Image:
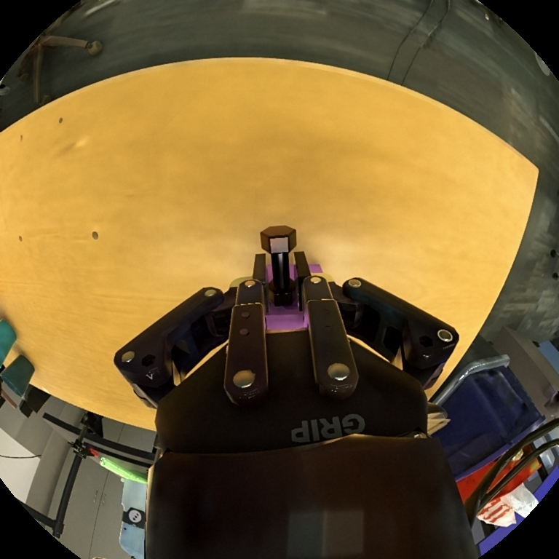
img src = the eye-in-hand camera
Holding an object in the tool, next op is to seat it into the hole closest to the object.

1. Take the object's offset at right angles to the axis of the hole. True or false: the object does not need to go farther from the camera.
False
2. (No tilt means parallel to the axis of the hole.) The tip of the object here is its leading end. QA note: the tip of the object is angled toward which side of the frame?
Right
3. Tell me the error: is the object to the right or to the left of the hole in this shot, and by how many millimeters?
To the left, 8.4 millimeters
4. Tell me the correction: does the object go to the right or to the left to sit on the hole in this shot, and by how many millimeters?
To the right, 8.4 millimeters
